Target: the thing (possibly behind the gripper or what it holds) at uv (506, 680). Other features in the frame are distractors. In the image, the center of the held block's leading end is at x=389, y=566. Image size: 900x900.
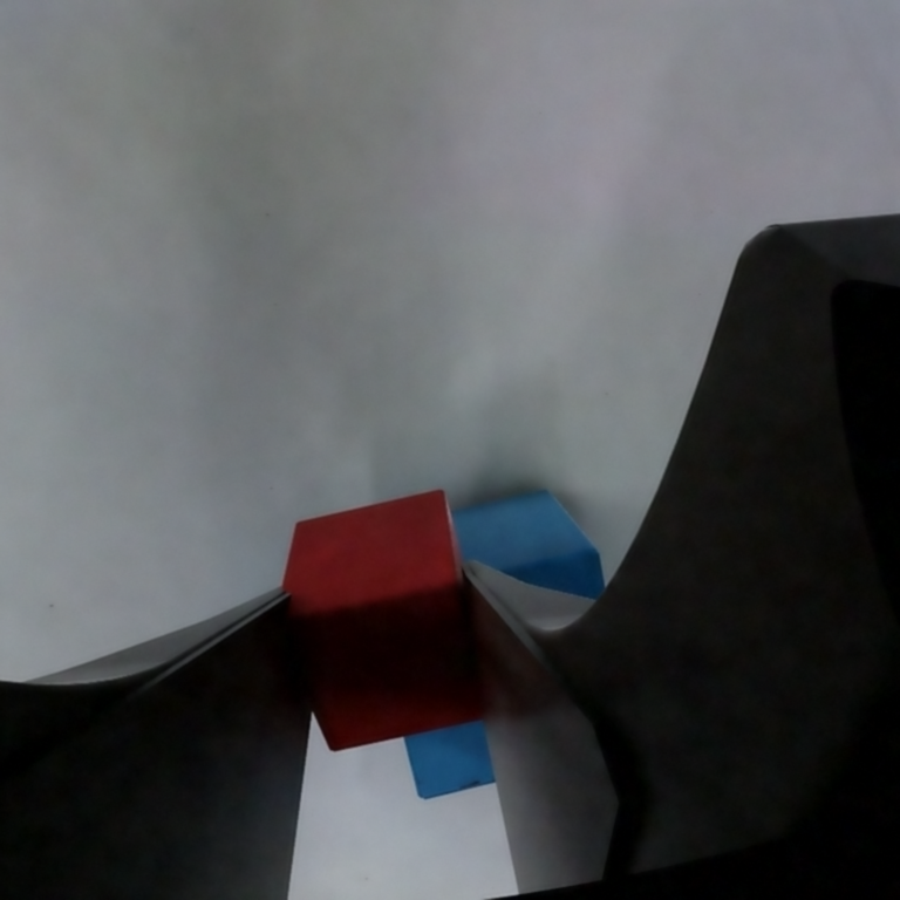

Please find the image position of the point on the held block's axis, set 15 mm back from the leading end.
x=388, y=618

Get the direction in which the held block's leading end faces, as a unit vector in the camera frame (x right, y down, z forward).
[-0.07, -0.45, 0.89]

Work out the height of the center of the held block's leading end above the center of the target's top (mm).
7.0

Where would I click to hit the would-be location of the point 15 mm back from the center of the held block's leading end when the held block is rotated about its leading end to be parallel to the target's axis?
x=389, y=598

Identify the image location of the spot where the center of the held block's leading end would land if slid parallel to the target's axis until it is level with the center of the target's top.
x=389, y=554

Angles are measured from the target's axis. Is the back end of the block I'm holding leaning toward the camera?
No.

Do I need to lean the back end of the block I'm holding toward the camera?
Yes.

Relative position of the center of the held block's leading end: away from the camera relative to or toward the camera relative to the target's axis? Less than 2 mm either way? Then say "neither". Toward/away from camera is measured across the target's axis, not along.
toward

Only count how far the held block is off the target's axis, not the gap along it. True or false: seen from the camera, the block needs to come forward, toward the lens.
False

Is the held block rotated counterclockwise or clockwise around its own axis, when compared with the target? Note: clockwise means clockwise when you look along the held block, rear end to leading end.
counterclockwise

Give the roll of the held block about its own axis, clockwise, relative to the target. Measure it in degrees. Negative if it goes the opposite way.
-2

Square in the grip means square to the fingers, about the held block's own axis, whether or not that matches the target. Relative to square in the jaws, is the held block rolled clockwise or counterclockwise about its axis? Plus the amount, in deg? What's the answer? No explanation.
9° counterclockwise

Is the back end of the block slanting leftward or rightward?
It slants leftward.
